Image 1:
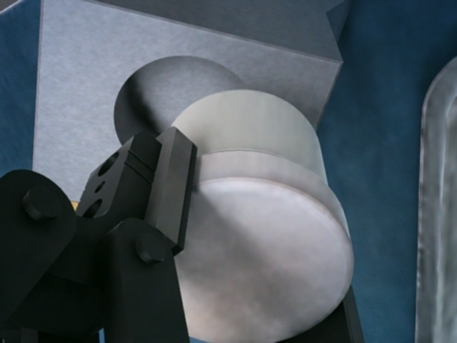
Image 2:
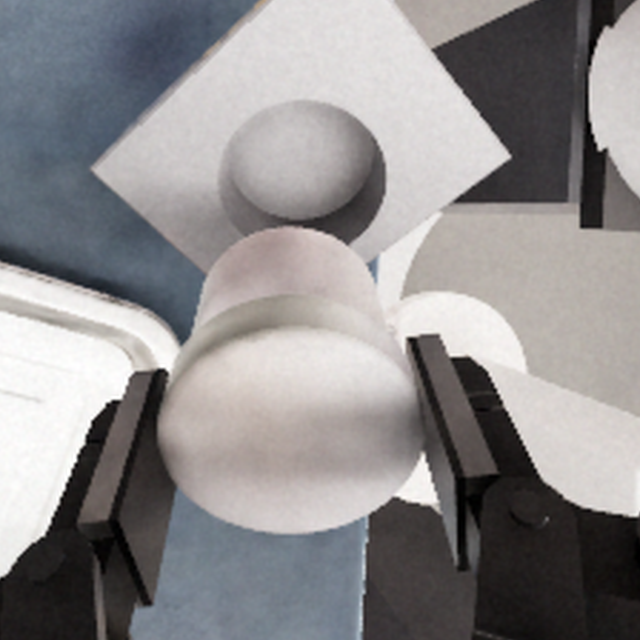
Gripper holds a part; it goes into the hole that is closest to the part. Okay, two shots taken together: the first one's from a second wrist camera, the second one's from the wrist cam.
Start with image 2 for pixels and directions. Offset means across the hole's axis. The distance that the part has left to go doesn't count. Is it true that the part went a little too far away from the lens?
Yes

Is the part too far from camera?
Yes

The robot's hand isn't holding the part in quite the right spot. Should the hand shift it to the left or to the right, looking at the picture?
It should shift it to the right.

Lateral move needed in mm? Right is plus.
5.2 mm
